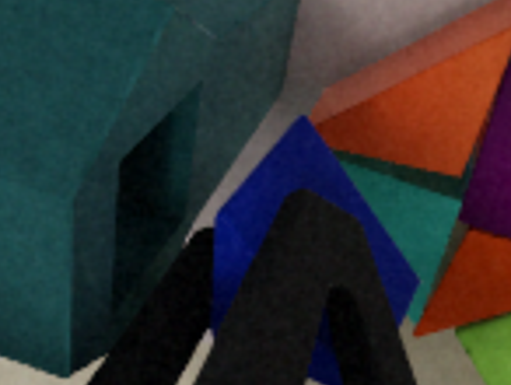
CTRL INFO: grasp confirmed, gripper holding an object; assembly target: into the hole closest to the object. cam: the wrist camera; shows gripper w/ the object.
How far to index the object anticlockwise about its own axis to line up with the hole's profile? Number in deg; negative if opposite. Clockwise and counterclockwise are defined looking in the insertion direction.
-8
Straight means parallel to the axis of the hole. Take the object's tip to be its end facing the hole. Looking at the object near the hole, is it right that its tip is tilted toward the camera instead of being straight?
No
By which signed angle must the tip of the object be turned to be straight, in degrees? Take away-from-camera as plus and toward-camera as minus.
-7°
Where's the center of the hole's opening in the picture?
(158, 194)
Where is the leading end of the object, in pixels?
(254, 224)
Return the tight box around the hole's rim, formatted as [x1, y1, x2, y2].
[110, 78, 202, 318]
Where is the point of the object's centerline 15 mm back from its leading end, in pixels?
(340, 257)
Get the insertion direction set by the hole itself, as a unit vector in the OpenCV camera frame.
[-0.95, -0.31, 0.08]
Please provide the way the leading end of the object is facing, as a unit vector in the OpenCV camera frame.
[-0.91, -0.35, 0.21]
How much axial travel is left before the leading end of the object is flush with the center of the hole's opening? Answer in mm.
16 mm
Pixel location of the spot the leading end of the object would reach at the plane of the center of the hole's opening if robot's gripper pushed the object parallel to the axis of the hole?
(162, 194)
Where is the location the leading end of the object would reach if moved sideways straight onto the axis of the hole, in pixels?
(251, 225)
